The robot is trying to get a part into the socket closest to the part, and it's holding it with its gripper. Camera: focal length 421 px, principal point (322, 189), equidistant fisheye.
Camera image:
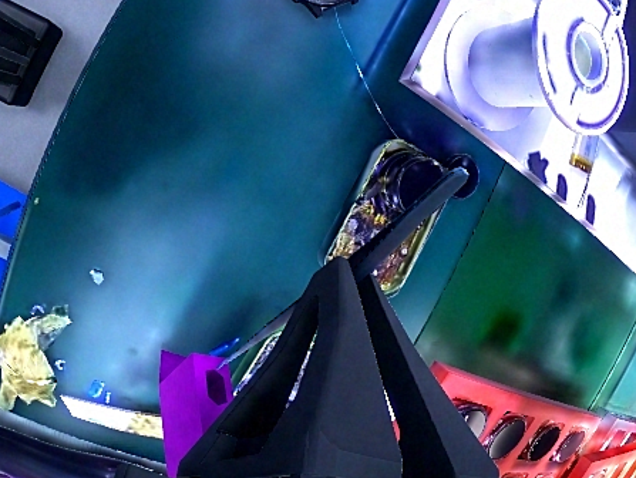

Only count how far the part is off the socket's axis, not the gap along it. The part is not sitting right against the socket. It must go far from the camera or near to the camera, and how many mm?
Near to the camera, by 1.8 mm.
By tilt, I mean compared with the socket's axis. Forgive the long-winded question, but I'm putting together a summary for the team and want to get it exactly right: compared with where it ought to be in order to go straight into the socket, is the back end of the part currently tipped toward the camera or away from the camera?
Toward
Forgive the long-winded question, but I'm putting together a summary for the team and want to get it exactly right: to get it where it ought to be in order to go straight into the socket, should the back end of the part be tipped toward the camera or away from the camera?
Away
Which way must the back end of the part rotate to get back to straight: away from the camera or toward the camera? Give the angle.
Away from the camera, 2°
